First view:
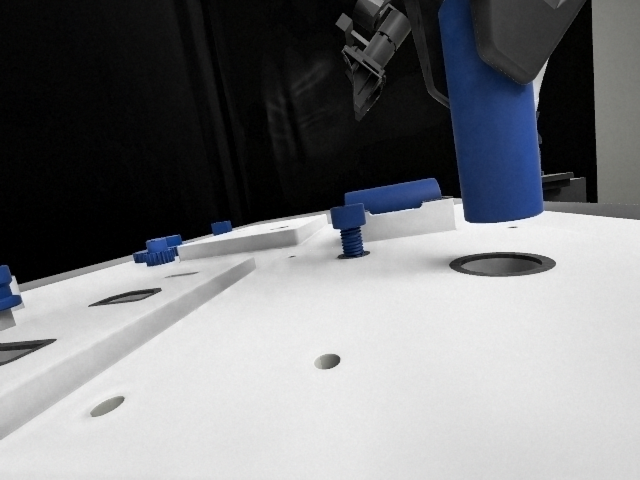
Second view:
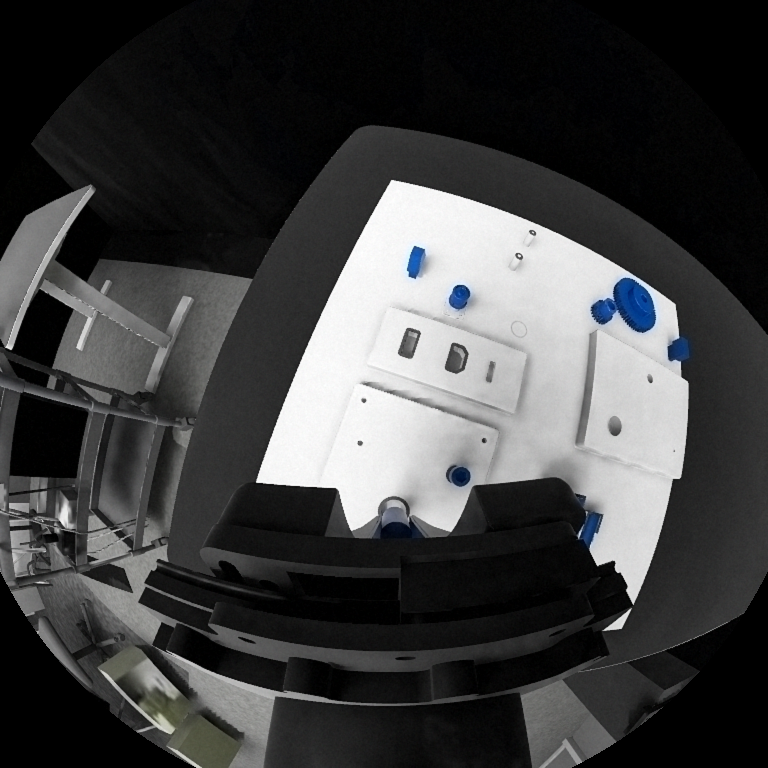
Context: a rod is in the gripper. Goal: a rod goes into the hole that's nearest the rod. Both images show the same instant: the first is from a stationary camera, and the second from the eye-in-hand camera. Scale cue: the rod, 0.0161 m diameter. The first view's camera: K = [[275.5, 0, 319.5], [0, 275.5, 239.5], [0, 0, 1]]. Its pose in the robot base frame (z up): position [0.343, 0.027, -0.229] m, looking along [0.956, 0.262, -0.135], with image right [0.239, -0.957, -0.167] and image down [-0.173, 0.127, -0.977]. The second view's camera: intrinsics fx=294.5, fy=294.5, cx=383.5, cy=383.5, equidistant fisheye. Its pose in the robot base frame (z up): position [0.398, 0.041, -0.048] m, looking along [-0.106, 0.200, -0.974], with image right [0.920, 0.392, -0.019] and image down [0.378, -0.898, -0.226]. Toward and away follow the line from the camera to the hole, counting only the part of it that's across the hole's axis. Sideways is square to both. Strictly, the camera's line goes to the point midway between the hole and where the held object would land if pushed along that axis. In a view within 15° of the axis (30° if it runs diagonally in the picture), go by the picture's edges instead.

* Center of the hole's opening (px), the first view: [497, 262]
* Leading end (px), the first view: [501, 216]
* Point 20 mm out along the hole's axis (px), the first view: [491, 181]
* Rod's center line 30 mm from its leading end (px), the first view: [487, 88]
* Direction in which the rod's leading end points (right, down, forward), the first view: [0.20, 0.97, 0.14]
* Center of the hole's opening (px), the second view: [393, 511]
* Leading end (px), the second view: [394, 518]
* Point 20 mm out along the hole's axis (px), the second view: [394, 518]
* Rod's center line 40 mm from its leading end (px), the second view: [395, 532]
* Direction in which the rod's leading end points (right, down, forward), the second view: [0.02, 0.26, 0.97]
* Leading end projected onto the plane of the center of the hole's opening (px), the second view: [394, 514]
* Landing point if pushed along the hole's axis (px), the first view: [505, 260]
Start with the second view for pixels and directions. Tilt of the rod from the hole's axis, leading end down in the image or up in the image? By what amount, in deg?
Down, 2°
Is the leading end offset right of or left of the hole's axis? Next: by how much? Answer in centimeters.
Right, 0.04 cm
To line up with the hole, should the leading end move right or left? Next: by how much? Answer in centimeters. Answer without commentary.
Left, 0.04 cm
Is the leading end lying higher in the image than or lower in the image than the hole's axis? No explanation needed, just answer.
Lower
